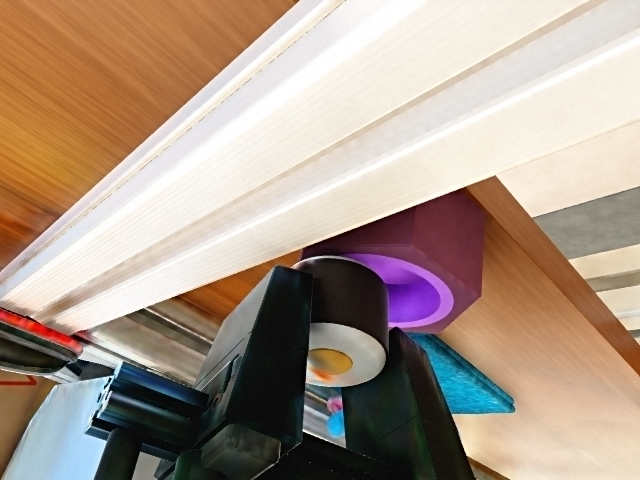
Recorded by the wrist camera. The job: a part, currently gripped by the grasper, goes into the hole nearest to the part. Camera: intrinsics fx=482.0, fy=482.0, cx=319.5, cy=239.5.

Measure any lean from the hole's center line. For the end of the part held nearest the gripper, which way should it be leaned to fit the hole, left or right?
left
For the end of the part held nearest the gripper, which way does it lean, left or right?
right
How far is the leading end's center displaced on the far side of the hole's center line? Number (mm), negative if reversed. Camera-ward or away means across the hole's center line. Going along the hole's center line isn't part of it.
-6.5
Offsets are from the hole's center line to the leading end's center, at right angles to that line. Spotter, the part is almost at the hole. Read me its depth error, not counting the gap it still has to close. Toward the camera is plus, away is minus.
+6.5 mm
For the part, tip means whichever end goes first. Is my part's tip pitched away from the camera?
Yes.
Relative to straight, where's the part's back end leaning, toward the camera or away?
It's leaning toward the camera.
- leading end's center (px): [333, 287]
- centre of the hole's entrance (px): [377, 294]
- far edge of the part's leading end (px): [330, 316]
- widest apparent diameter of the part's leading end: 104 px
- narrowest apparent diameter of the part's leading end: 63 px
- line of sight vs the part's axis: 53°
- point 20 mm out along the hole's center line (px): [367, 355]
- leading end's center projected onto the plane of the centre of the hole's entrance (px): [336, 275]
